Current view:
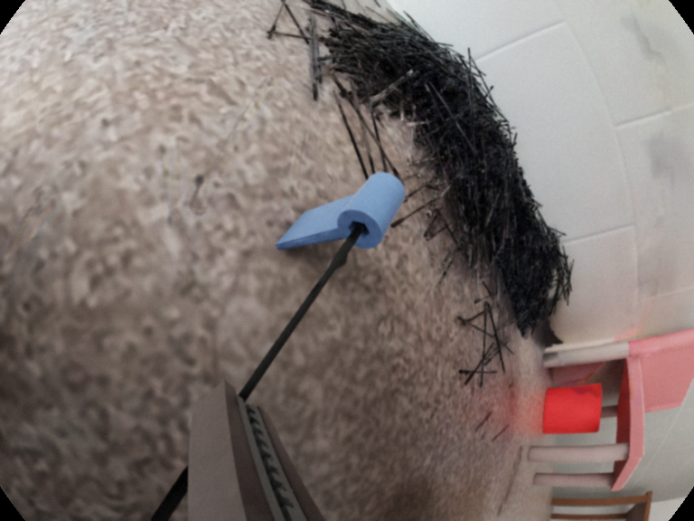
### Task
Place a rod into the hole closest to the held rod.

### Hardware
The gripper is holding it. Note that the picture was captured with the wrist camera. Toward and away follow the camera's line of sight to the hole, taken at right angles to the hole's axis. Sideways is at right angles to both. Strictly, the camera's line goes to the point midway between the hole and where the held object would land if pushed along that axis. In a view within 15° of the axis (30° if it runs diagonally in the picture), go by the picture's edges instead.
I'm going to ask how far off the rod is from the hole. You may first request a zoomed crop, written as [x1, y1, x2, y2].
[300, 170, 410, 280]
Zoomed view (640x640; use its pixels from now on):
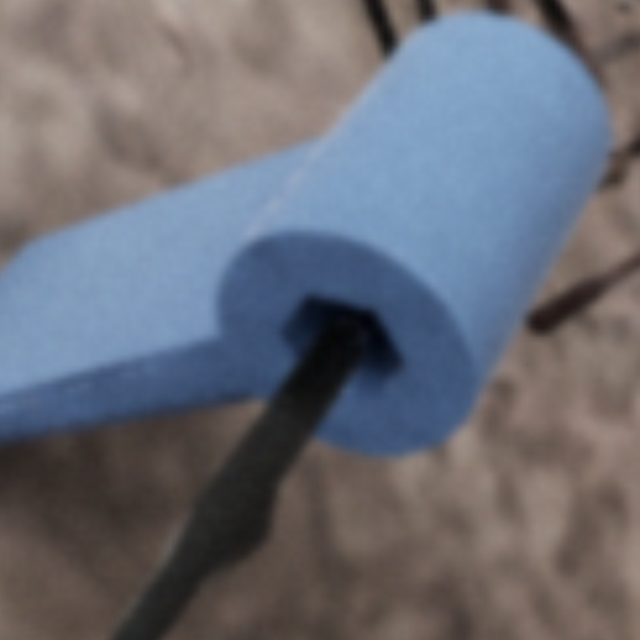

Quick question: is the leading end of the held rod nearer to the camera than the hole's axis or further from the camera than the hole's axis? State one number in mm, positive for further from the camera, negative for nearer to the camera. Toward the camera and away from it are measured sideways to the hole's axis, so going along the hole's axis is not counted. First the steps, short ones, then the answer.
Leading end at (352, 332), hole at (342, 348)
Gap along the axis ≈ 2.5 mm
Pushed straight in, it lands at (366, 311)
Its miss has a component of 44.4 px nearer to the camera
Scale that way ≈ 9.96 px/mm
Offset = 44.4 / 9.96 = 4.5 mm
=> -4.5

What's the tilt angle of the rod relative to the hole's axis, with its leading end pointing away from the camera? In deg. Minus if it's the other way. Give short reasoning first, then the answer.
Leading end at (352, 332)
20 mm back along its center line: (221, 516)
If it were straight, that would be at (218, 531)
The difference has a component of 12.9 px nearer to the camera
At about 9.83 px/mm, that's 12.9 / 9.83 = 1.3 mm
Its rear end leans asin(1.3 / 20) = 4° that way, so its leading end points further from the camera
=> 4
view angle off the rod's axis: 42 degrees
